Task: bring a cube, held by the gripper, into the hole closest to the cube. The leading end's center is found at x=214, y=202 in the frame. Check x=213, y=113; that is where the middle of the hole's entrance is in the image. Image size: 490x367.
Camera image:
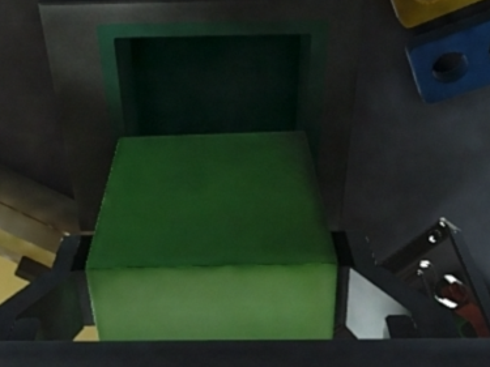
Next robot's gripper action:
Swing the cube's rear end 4 deg away from the camera, pivoting on its leading end. Move the cube 1.3 mm left and 29.1 mm towards the camera. Then push it straight in.
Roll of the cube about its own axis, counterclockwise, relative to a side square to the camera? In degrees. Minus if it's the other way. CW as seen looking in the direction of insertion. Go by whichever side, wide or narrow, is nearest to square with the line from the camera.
2
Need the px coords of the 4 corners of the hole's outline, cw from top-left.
x=113, y=37, x=311, y=33, x=302, y=179, x=130, y=180
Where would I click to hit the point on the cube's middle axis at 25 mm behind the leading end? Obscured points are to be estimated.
x=214, y=252
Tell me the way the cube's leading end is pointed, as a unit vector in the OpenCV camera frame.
[0.04, -0.48, 0.88]
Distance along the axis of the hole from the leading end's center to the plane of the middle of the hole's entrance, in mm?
10.6 mm
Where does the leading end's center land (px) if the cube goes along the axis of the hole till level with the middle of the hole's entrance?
x=215, y=183
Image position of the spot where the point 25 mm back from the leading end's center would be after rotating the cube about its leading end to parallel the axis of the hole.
x=213, y=256
